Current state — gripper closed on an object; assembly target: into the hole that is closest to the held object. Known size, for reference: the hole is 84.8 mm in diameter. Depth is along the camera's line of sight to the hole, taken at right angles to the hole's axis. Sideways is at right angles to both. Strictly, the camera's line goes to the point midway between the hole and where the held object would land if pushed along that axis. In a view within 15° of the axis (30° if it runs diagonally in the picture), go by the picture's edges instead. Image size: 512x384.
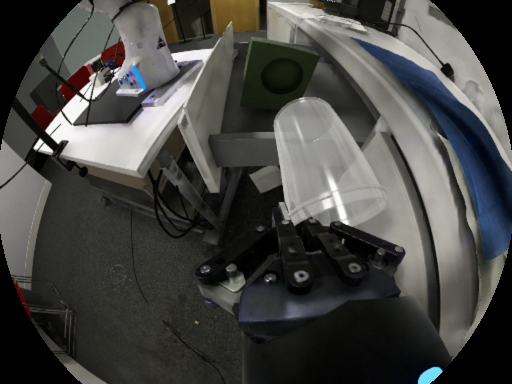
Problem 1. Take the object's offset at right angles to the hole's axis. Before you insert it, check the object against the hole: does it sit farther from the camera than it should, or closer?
Closer
